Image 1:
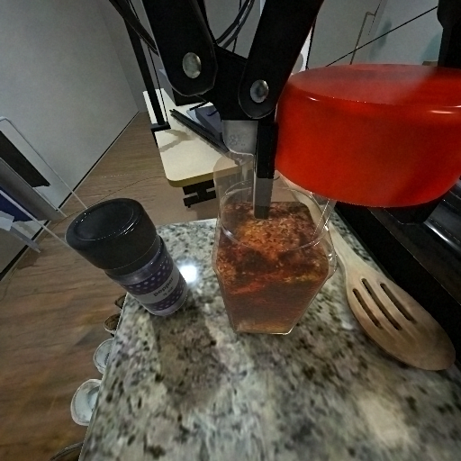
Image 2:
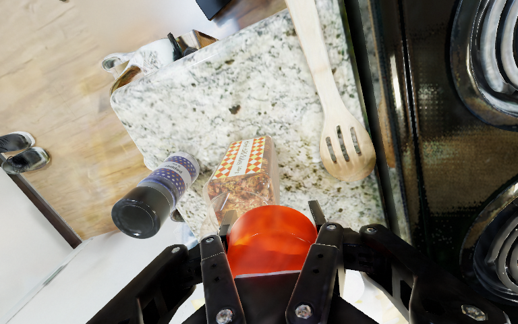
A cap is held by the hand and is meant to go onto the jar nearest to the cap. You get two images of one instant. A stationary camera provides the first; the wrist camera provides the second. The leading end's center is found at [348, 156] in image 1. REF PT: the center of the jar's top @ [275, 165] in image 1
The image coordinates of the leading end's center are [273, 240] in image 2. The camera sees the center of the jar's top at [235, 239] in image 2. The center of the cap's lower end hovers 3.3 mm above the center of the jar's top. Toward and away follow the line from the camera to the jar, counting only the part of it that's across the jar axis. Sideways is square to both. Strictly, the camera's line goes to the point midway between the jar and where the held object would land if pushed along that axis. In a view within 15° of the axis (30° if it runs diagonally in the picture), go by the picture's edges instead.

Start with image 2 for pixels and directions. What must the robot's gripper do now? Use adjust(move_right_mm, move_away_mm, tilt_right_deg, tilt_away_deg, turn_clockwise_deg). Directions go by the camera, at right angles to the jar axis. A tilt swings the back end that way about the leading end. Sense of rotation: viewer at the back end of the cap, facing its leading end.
adjust(-24.9, 6.4, -1, 0, 0)
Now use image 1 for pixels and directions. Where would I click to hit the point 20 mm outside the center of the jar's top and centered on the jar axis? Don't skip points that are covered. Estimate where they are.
[283, 106]
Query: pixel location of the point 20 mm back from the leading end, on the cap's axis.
[380, 87]
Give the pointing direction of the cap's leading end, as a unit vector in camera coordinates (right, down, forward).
[0.05, 0.66, 0.75]
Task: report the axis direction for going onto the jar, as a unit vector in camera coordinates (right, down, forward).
[0.07, 0.67, 0.74]
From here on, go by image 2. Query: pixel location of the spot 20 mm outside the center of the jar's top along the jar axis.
[230, 263]
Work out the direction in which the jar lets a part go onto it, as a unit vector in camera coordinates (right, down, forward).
[0.06, -0.41, 0.91]
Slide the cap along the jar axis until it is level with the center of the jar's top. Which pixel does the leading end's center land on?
[273, 236]
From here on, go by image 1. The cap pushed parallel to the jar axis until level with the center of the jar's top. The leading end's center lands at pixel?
[344, 164]
